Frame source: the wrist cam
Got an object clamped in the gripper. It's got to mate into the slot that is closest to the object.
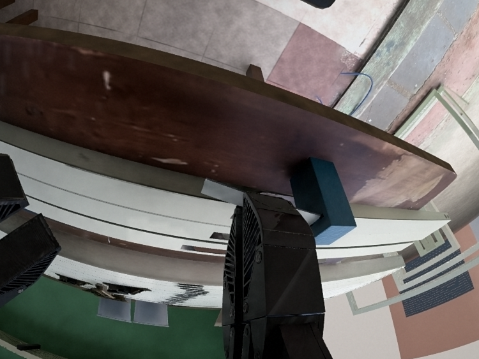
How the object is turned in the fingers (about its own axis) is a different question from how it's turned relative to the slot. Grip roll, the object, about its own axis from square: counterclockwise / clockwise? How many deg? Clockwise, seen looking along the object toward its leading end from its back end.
0 degrees
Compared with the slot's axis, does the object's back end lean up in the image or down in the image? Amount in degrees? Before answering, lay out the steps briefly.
Leading end at (315, 220)
50 mm back along its center line: (243, 199)
If it were straight, that would be at (244, 213)
The difference has a component of 14.3 px up in the image
At about 1.71 px/mm, that's 14.3 / 1.71 = 8.4 mm
Its back end leans asin(8.4 / 50) = 10° that way, so its leading end points down in the image
Answer: up, 10 degrees
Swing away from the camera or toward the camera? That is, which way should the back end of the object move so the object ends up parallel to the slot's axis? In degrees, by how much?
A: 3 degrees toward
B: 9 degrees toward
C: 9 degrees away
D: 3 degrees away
B
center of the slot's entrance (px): (316, 220)
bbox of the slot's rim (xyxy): [309, 213, 323, 227]
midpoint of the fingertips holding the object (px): (259, 204)
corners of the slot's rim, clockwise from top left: (309, 223), (322, 213), (323, 216), (310, 227)
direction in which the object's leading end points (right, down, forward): [0.92, 0.35, 0.16]
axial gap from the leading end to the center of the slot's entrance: 2.4 mm
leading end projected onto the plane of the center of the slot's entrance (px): (317, 221)
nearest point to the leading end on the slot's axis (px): (313, 220)
